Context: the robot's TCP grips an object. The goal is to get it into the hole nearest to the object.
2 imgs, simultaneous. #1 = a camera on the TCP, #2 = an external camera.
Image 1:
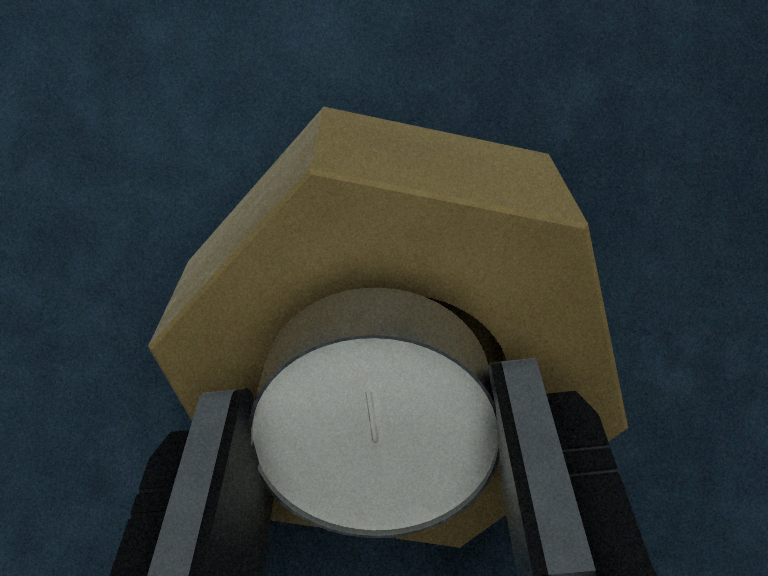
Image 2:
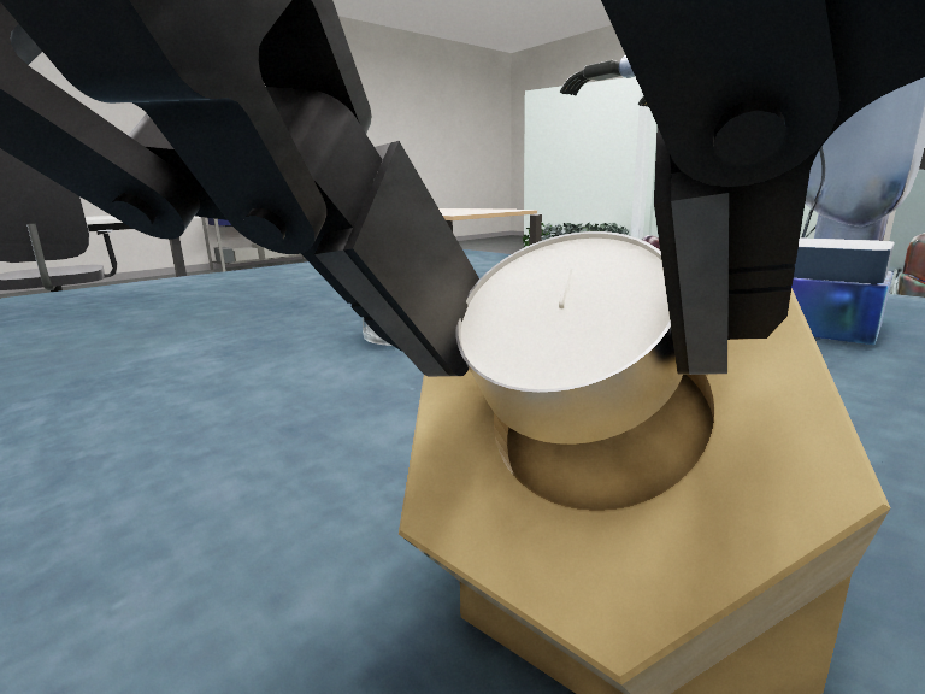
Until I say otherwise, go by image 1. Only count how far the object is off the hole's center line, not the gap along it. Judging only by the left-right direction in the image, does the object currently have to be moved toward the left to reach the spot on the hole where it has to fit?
No
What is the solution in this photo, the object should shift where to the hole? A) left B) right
B
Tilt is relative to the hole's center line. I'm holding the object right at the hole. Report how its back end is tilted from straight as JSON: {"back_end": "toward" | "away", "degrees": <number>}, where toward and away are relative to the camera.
{"back_end": "toward", "degrees": 4}
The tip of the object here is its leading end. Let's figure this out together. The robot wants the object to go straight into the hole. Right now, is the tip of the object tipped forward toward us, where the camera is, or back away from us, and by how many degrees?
Back away from us, 4 degrees.
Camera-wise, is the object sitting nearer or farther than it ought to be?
nearer
